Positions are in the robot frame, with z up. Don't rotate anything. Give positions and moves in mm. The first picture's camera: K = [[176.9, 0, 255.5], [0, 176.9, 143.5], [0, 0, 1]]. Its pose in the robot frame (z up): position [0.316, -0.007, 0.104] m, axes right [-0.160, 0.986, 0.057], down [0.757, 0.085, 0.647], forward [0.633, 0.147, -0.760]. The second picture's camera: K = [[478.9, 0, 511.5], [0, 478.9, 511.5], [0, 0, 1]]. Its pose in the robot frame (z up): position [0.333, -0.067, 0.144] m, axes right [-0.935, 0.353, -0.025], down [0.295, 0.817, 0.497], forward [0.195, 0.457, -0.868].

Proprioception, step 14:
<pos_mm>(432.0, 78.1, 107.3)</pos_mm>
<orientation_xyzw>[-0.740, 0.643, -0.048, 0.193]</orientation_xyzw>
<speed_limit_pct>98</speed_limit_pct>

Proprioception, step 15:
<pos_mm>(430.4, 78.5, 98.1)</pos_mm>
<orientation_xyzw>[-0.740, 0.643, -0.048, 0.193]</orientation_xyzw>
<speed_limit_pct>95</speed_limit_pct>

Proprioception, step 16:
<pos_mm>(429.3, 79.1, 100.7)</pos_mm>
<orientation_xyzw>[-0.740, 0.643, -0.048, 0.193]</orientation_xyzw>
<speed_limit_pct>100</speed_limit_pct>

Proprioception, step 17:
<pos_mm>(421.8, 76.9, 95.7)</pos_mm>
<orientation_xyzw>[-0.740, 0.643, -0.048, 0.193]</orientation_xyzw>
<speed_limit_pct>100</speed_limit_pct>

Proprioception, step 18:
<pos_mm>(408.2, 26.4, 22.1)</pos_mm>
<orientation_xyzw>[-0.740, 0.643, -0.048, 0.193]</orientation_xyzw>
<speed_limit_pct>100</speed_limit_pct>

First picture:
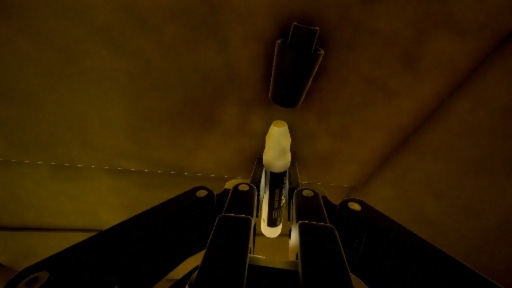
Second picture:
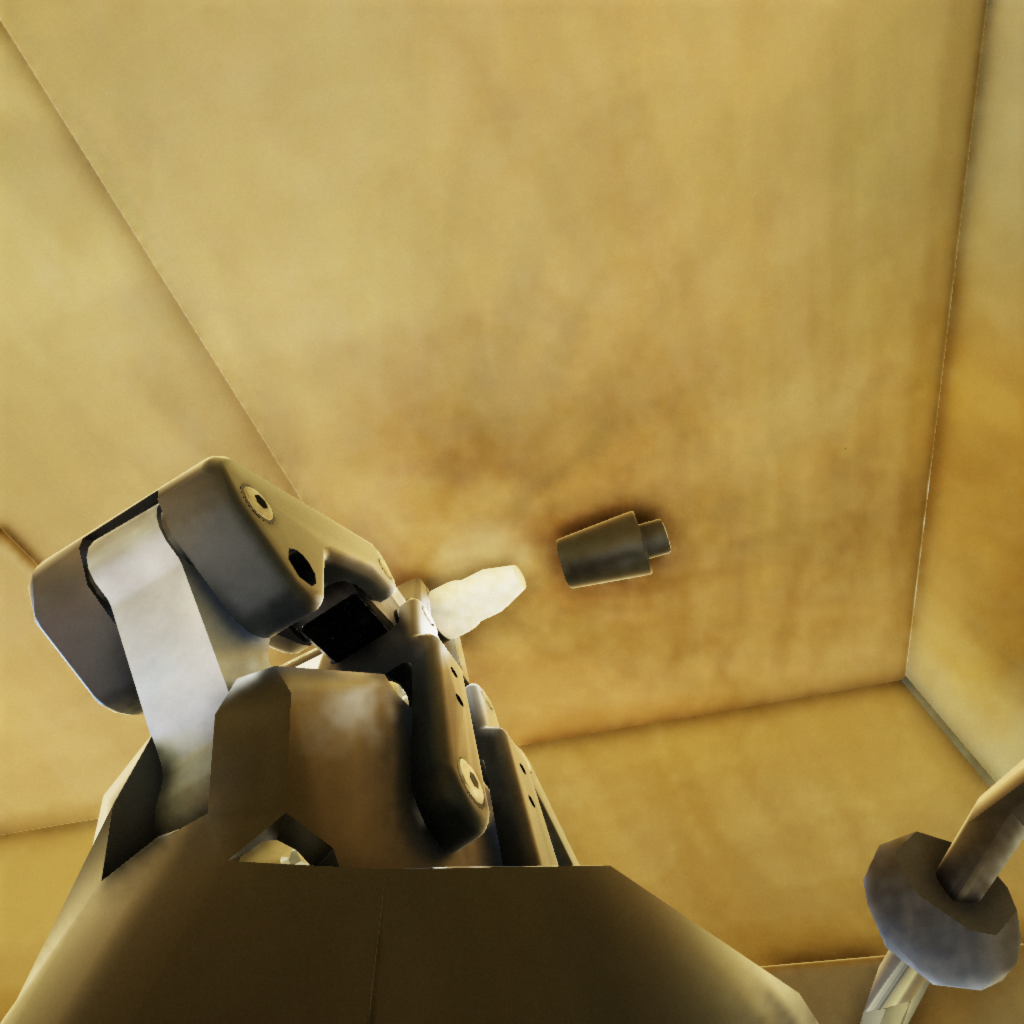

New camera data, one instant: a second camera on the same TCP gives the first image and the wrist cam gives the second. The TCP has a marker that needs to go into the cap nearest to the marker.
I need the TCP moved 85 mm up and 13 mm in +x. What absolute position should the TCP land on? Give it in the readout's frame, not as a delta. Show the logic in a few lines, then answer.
Now at (408.2, 26.4, 22.1)
Move by (13.0, 0.0, 85.0)
x: 408.2 + 13.0 = 421.2
y: 26.4 + 0.0 = 26.4
z: 22.1 + 85.0 = 107.1
=> (421.2, 26.4, 107.1)

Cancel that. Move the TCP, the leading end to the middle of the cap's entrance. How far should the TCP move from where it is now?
(-15.0, -1.5, 2.0)
